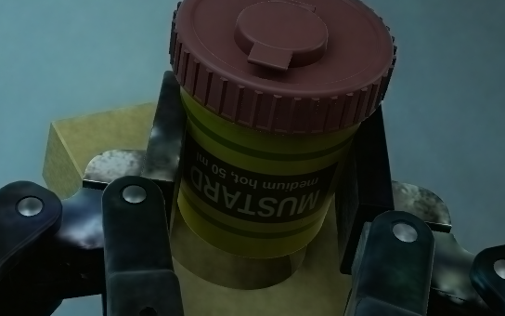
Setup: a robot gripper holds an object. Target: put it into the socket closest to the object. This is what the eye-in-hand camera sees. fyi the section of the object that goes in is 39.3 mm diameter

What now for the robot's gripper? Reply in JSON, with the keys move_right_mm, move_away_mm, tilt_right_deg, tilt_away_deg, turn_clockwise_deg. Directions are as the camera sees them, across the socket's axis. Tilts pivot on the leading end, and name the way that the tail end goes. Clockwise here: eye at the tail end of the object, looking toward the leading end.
{"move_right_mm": -2.5, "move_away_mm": -2.3, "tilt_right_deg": 8, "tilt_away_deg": 0, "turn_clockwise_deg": 0}
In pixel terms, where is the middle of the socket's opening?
(231, 222)
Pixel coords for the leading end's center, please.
(249, 202)
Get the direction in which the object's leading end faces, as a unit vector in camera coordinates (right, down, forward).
[-0.10, 0.80, 0.59]
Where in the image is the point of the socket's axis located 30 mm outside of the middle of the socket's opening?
(263, 140)
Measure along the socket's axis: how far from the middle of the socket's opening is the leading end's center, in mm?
6.9 mm
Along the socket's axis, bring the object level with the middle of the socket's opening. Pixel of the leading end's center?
(242, 220)
